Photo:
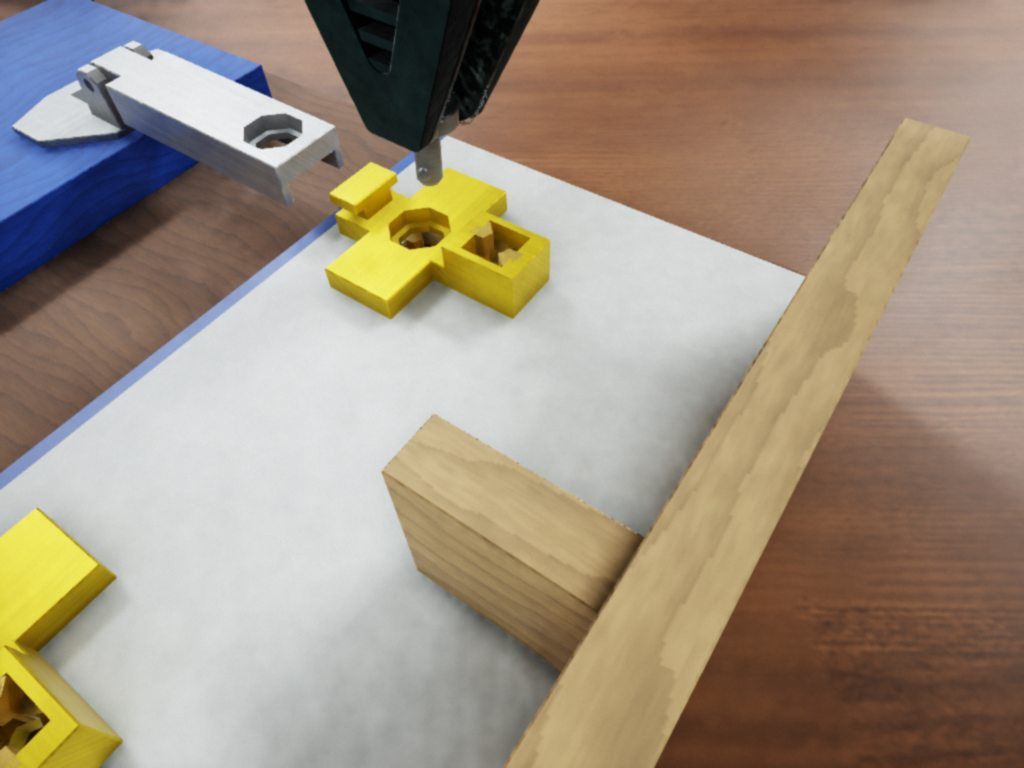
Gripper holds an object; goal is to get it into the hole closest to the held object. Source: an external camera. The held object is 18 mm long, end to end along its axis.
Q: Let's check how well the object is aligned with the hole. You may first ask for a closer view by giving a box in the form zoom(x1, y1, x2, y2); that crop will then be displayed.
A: zoom(350, 130, 530, 310)
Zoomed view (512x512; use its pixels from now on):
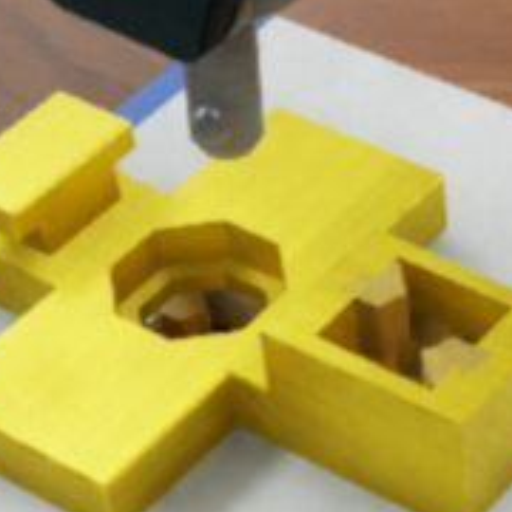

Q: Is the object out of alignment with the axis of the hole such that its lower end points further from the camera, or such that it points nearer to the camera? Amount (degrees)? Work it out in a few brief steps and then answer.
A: If it were straight, the object would be seen about 54° from end-on
It's seen about 58° from end-on
Its top leans 58 - 54 = 4° further from the camera, so its lower end points nearer to the camera
So: 4° nearer

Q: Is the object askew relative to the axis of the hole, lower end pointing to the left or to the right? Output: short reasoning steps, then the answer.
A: Lower end at x=228, y=148
10 mm back along its center line: x=218, y=33
If it were straight, that would be at x=212, y=39
The difference has a component of 7.3 px to the right
At about 13.03 px/mm, that's 7.3 / 13.03 = 0.6 mm
Its top leans asin(0.6 / 10) = 3° that way, so its lower end points to the left
So: Left

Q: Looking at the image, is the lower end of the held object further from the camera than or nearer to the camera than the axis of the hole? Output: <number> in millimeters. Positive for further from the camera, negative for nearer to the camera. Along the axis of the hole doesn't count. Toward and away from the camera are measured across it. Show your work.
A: Lower end at x=228, y=148, hole at x=197, y=278
Gap along the axis ≈ 15.7 mm
Pushed straight in, it lands at x=251, y=298
Its miss has a component of 27.4 px nearer to the camera
Scale that way ≈ 7.48 px/mm
Offset = 27.4 / 7.48 = 3.7 mm
So: -3.7

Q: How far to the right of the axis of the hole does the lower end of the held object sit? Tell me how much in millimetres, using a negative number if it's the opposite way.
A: 4.3

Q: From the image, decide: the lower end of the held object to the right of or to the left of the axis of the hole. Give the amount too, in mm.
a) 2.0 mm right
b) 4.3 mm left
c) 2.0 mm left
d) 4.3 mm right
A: d
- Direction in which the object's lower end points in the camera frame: [-0.01, 0.67, 0.75]
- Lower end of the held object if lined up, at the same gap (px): x=171, y=128
